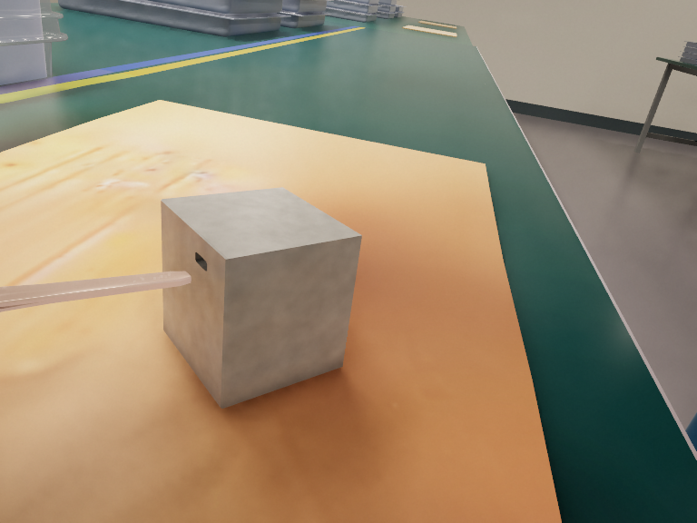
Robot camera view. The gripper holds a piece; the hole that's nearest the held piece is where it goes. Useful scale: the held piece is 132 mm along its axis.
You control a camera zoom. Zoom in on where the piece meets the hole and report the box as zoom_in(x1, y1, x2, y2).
zoom_in(70, 170, 270, 370)
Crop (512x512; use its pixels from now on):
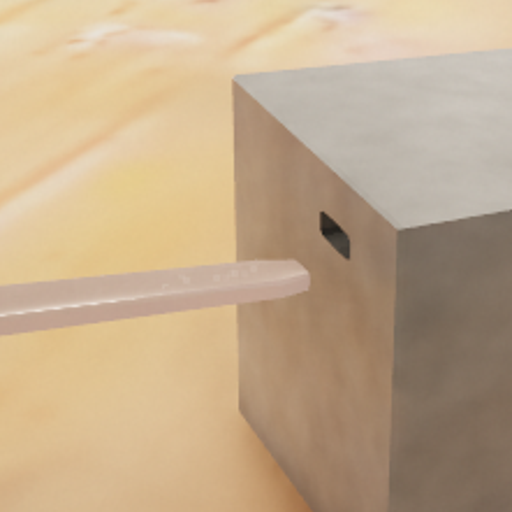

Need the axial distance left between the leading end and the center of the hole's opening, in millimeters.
3.7

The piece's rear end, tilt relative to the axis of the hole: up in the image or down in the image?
up

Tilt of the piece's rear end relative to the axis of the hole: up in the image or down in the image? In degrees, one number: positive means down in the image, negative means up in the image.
-4

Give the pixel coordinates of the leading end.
[301, 275]

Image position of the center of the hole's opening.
[335, 235]

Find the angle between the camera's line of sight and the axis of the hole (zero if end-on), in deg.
69

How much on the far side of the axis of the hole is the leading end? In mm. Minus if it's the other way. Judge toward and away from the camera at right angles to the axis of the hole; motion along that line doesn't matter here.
0.6

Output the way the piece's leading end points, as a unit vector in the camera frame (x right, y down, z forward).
[0.75, -0.09, 0.65]

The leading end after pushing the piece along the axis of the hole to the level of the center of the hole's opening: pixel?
[338, 267]

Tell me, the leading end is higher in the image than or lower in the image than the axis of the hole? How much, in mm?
3.0 mm lower

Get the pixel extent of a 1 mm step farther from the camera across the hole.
4.0

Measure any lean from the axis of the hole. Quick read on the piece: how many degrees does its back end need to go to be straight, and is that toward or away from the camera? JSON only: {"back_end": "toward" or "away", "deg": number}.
{"back_end": "away", "deg": 5}

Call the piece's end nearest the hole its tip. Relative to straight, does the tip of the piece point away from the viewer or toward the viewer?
away

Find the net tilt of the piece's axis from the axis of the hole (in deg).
6
